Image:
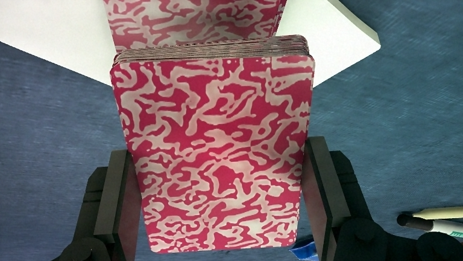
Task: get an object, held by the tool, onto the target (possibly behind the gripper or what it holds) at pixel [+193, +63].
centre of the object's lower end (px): [221, 150]
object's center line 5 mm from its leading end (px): [221, 160]
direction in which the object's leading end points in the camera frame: [-0.05, -0.63, 0.77]
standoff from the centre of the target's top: 38.1 mm
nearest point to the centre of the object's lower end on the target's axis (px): [197, 152]
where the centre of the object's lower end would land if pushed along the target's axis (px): [215, 61]
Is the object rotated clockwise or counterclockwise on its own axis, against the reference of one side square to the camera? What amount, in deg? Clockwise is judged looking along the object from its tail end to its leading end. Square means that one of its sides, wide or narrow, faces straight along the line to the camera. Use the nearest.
counterclockwise, 2°
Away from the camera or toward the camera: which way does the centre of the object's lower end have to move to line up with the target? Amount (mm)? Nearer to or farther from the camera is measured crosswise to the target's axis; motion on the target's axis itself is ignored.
away, 0.5 mm
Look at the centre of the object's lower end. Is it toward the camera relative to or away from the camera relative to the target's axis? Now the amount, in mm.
toward, 0.5 mm
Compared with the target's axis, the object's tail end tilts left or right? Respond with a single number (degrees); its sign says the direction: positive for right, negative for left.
-1
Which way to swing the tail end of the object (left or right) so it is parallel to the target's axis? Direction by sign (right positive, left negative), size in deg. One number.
1
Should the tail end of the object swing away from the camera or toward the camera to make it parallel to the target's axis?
away
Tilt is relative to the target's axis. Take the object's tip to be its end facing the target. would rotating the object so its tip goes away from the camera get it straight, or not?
no
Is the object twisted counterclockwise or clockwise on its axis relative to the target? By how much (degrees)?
counterclockwise, 6°
